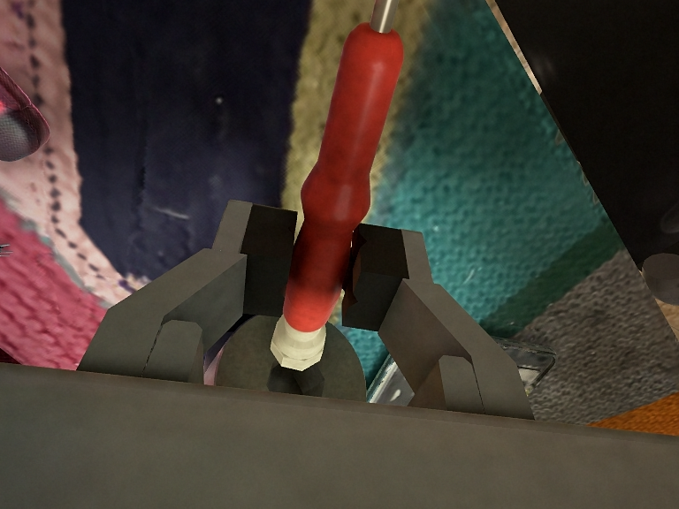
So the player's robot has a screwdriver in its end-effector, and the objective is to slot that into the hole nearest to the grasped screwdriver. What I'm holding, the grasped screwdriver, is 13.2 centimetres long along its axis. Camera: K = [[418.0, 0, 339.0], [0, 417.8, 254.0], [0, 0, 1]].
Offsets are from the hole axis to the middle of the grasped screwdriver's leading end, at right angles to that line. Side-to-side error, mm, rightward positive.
-3 mm
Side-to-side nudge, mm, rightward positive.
3 mm
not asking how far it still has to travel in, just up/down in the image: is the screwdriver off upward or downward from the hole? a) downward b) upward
b
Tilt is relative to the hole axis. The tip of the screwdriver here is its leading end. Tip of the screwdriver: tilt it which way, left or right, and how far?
14° to the left
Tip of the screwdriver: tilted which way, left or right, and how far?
14° to the right
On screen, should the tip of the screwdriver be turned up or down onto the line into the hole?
up
